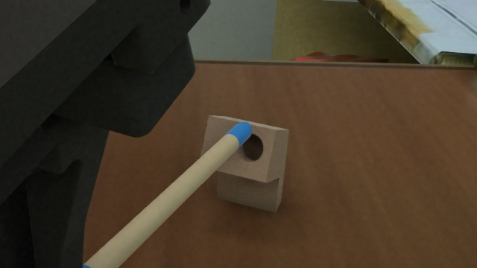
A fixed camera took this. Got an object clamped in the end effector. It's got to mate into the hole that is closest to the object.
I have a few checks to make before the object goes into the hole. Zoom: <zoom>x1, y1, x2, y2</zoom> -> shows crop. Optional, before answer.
<zoom>200, 40, 330, 170</zoom>
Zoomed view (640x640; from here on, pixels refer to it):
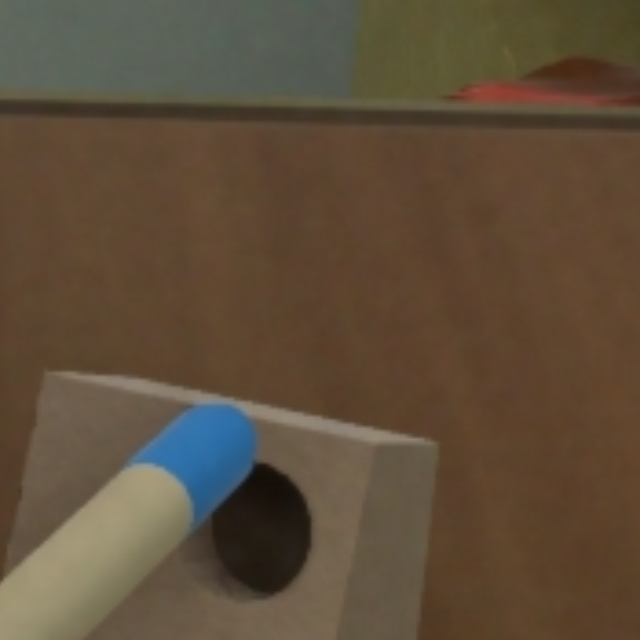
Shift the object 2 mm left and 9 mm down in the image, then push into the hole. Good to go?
Not yet. Swing the object's tail end 12 degrees right and 25 degrees up in the image, pivoting on its leading end. Then make that move, and slide it straight in.
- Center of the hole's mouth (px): (243, 531)
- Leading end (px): (227, 433)
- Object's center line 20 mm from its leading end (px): (122, 533)
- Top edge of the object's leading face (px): (219, 396)
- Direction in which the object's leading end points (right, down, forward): [0.45, -0.42, 0.79]
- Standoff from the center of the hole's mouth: 14 mm
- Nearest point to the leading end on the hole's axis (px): (204, 536)
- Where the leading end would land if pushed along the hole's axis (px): (265, 433)
